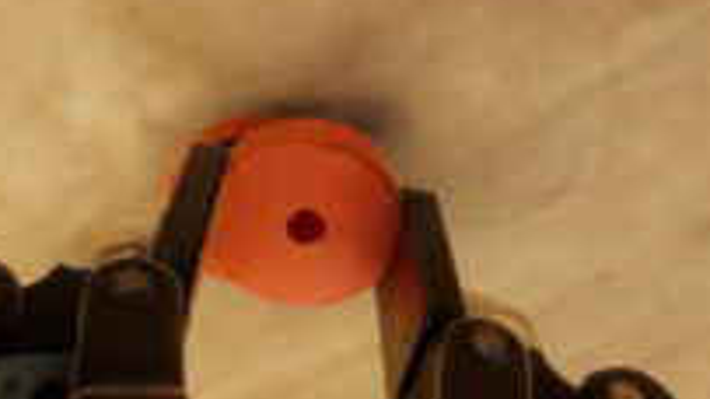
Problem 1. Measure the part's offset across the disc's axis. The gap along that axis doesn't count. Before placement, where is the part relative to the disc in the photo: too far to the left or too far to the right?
It's too far to the right.

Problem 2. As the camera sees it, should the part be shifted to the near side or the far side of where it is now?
the far side
